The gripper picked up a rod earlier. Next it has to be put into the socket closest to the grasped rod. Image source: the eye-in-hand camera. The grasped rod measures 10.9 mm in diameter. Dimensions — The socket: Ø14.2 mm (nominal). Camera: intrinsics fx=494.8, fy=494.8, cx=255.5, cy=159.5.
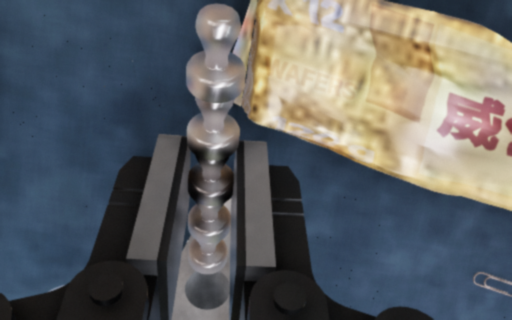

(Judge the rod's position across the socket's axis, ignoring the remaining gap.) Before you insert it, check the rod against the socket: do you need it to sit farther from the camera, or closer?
Farther
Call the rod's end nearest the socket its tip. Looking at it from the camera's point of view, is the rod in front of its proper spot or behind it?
front
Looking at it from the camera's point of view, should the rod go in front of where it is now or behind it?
behind
